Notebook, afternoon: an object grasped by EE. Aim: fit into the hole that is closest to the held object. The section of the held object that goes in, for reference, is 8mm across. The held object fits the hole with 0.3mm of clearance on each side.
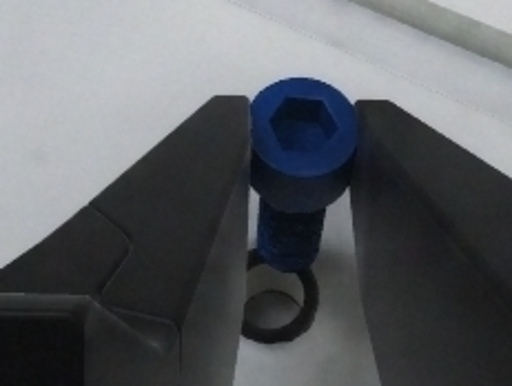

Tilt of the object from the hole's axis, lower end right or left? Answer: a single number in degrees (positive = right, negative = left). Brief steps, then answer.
Lower end at (287, 243)
20 mm back along its center line: (298, 162)
If it were straight, that would be at (285, 161)
The difference has a component of 12.5 px right
At about 8.79 px/mm, that's 12.5 / 8.79 = 1.4 mm
Its rear end leans asin(1.4 / 20) = 4° that way, so its lower end points left
So: -4
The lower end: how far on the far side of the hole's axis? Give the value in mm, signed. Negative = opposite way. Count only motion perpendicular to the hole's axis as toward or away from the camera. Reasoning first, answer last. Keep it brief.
Lower end at (287, 243), hole at (270, 293)
Gap along the axis ≈ 5.4 mm
Pushed straight in, it lands at (288, 263)
Its miss has a component of 30.0 px away from the camera
Scale that way ≈ 7.58 px/mm
Offset = 30.0 / 7.58 = 4.0 mm
So: +4.0
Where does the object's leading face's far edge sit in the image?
(286, 214)
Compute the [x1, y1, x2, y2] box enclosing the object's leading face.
[256, 214, 319, 275]
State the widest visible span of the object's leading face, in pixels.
64 px
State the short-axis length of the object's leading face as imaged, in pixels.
60 px
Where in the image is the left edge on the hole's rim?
(235, 295)
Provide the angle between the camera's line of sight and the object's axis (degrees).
26°
